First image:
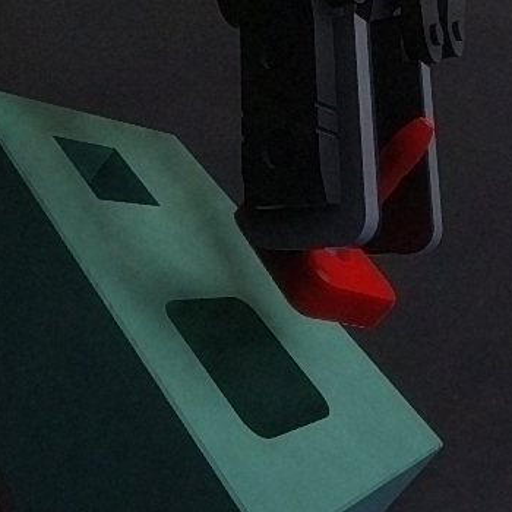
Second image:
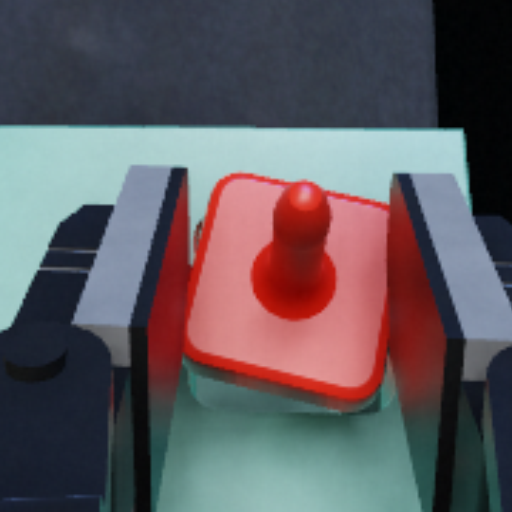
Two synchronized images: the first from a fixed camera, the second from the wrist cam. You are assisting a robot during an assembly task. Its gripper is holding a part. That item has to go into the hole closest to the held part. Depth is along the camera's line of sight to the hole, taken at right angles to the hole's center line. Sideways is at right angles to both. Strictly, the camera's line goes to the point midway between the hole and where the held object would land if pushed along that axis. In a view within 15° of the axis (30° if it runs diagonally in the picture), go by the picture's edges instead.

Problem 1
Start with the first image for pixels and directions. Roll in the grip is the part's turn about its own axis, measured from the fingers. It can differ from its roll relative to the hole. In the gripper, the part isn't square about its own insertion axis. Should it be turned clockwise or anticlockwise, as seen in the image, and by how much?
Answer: anticlockwise, 11°

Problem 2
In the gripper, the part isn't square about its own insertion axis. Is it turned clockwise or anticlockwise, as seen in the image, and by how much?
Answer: clockwise, 11°

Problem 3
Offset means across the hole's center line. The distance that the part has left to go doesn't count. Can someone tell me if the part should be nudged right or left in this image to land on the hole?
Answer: It should be nudged right.

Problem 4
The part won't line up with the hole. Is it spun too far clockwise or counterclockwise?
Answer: It's spun 12° too far clockwise.

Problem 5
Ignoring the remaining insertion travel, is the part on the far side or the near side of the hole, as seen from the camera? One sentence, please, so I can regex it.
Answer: It is on the far side.

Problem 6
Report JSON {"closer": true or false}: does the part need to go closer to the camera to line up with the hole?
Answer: {"closer": true}

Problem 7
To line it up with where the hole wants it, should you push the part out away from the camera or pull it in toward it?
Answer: Pull in
